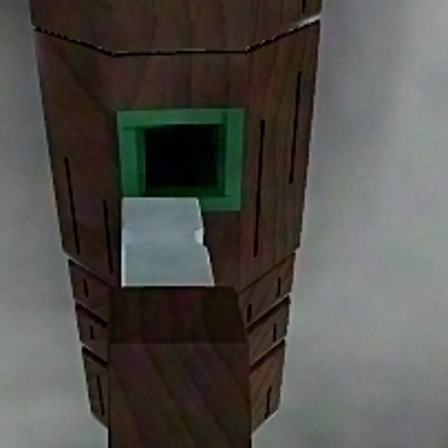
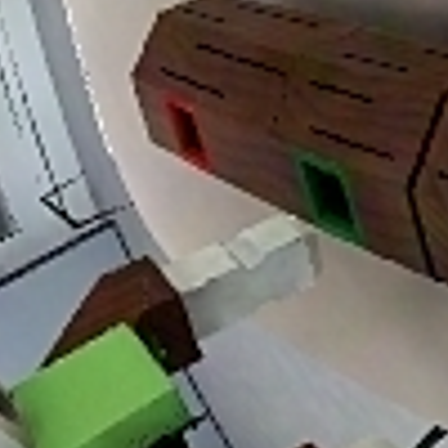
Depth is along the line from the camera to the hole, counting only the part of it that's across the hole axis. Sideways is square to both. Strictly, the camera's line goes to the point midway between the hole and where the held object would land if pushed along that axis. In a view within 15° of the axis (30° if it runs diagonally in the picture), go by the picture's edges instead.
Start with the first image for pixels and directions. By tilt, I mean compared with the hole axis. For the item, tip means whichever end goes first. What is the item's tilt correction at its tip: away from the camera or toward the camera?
The tip needs 8° toward the camera.

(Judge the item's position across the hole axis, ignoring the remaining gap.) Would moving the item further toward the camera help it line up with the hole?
Yes

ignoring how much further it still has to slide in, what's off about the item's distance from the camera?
it's too far

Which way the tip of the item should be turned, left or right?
It should be turned to the right.

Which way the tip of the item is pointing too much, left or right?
It points too much to the left.

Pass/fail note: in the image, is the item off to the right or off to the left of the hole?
Off to the left

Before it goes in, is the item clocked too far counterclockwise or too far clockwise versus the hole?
clockwise

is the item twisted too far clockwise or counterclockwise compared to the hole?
clockwise

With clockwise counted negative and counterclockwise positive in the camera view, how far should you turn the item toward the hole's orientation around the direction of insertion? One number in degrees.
+4°
